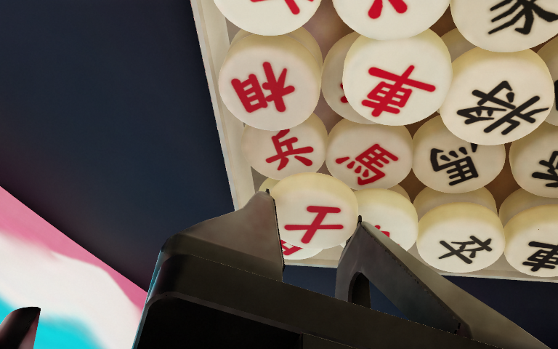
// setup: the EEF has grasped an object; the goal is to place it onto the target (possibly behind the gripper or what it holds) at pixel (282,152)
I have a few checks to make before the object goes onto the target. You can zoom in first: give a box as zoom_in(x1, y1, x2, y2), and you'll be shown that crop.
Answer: zoom_in(160, 70, 400, 310)
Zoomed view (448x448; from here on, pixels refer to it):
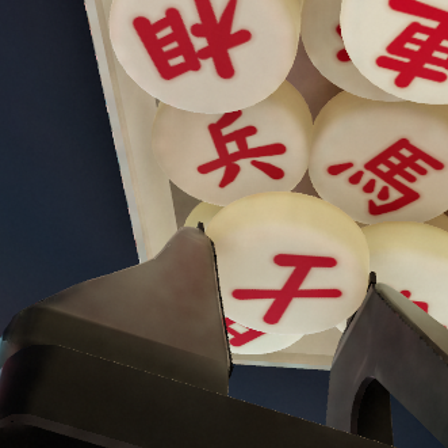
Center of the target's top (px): (228, 154)
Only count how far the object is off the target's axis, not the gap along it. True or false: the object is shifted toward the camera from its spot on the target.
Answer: False
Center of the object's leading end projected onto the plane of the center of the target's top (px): (292, 199)
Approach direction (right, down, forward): [0.15, -0.69, 0.71]
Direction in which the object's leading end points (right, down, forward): [0.13, -0.71, 0.69]
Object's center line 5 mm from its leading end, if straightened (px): (282, 267)
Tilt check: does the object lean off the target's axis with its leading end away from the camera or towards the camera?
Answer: Towards
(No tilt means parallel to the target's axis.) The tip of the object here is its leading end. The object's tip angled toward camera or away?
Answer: toward
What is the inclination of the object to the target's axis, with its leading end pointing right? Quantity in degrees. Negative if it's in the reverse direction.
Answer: -1
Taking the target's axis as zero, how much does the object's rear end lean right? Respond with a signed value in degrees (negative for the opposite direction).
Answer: 1
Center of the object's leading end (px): (286, 244)
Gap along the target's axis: 11 mm
